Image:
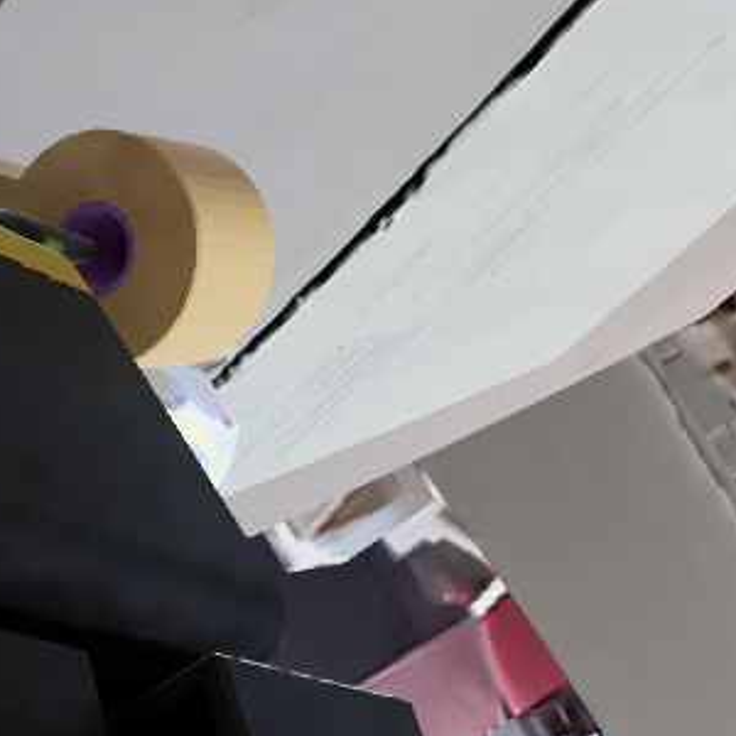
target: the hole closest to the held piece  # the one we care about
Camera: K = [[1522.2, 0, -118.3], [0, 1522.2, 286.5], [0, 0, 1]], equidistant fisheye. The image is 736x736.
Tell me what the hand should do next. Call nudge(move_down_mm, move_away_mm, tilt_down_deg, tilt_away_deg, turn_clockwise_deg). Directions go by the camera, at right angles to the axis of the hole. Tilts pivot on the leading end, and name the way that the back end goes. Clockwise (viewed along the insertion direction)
nudge(-0.2, 3.7, 0, -1, 0)
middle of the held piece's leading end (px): [91, 250]
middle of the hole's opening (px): [93, 249]
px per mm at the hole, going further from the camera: 5.7
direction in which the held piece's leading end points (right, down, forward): [0.67, 0.01, 0.74]
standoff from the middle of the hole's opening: 6 mm
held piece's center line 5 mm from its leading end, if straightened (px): [71, 249]
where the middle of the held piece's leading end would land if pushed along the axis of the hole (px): [115, 251]
